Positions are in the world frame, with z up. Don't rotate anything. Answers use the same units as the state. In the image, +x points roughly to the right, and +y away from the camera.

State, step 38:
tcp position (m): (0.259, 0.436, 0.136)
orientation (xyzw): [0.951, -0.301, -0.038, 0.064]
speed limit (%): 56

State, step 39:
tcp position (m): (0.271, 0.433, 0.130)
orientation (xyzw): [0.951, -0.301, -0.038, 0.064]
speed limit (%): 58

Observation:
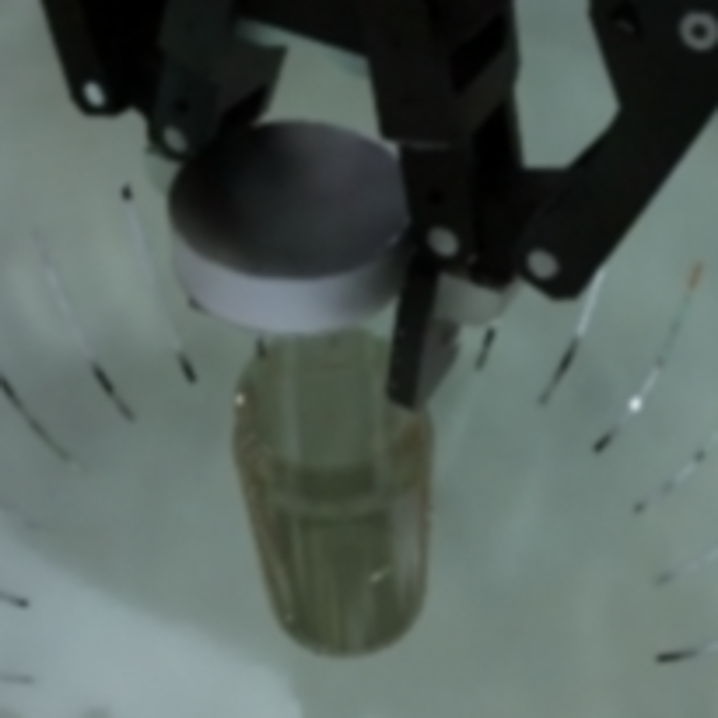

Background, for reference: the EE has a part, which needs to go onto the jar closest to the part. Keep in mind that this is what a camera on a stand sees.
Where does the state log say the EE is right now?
(0.271, 0.433, 0.130)
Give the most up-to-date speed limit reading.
58%
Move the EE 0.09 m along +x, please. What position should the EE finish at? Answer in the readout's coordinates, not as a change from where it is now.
(0.361, 0.433, 0.130)
